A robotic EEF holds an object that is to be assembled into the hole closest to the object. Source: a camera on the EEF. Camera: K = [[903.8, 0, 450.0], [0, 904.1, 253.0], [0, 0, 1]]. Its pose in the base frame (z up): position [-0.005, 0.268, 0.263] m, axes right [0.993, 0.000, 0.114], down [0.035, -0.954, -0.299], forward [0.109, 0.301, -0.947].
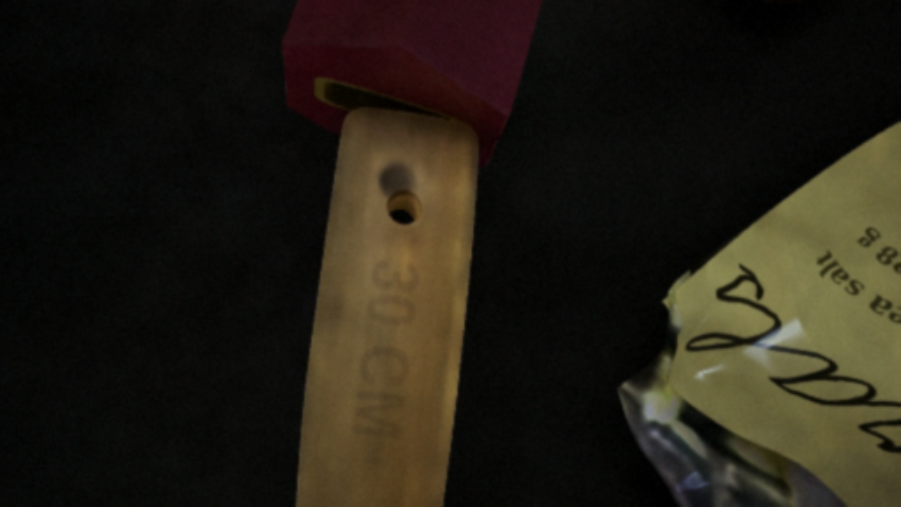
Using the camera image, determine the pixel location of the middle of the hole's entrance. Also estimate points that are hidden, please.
(390, 111)

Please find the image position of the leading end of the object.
(411, 120)

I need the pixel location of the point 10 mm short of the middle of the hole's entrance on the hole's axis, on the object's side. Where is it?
(375, 157)

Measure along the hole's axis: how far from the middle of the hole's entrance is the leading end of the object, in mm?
1.3 mm

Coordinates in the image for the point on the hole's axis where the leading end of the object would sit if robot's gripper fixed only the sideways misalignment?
(388, 117)

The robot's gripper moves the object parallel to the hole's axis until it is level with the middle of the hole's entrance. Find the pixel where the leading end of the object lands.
(413, 114)

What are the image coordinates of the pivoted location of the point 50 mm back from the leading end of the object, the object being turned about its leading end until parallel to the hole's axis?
(330, 374)

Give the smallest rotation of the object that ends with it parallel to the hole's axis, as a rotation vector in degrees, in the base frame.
[1, 0, -10]

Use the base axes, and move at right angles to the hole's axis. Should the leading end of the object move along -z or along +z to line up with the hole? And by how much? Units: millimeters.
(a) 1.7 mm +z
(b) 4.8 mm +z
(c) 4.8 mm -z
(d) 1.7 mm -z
d

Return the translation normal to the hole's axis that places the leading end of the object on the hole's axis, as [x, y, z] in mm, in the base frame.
[-4.2, 1.2, -1.7]

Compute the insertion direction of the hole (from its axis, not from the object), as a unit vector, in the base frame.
[0.26, 0.96, 0.00]

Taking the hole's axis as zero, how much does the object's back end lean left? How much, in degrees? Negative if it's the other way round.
-10

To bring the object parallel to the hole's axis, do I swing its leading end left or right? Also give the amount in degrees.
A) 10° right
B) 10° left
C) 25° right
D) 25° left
A

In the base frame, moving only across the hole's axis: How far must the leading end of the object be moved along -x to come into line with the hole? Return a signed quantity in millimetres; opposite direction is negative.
4.2
